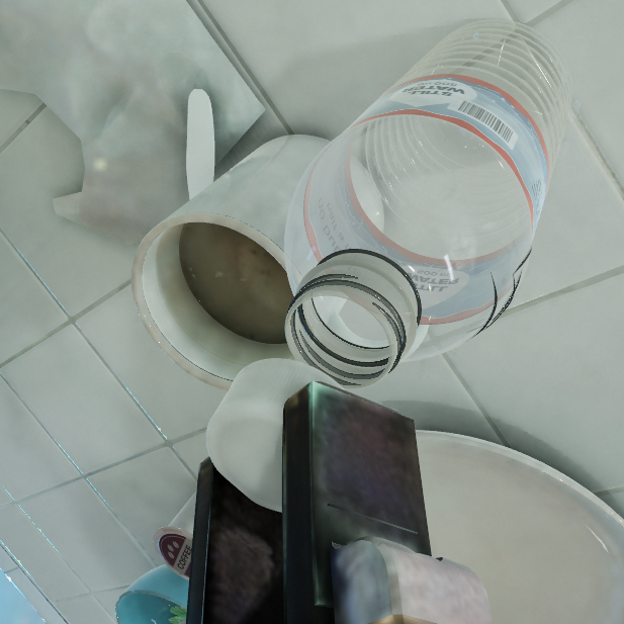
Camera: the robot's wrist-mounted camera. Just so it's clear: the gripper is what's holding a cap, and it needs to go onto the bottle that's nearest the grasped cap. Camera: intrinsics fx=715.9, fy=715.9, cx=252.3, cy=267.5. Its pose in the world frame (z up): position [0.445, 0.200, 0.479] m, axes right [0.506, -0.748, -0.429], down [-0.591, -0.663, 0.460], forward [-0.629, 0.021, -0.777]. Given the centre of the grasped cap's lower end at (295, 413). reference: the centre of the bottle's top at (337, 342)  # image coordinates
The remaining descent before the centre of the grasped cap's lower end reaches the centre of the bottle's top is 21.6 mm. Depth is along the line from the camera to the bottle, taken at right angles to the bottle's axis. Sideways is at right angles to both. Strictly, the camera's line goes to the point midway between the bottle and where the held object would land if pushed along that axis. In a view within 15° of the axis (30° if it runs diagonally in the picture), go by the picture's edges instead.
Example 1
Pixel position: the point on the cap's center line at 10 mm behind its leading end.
(275, 452)
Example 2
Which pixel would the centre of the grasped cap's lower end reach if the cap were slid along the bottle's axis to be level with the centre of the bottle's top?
(335, 349)
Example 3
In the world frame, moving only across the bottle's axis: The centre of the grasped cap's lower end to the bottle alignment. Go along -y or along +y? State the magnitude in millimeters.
+y, 0.8 mm
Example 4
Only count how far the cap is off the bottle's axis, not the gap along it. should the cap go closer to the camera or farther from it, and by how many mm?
closer to the camera, 1.9 mm
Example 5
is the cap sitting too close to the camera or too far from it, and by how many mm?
too far from the camera, 1.9 mm
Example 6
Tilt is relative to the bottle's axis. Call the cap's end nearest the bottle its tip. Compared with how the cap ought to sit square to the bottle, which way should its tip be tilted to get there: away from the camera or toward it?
Away from the camera
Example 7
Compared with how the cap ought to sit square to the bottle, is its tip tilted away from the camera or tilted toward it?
Toward it
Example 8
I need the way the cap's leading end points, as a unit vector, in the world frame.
[0.01, 0.06, -1.00]
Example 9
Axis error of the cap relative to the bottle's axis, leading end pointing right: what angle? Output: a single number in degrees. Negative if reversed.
-3
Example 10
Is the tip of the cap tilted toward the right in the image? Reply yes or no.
no
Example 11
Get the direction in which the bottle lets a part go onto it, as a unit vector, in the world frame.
[0.00, 0.00, -1.00]
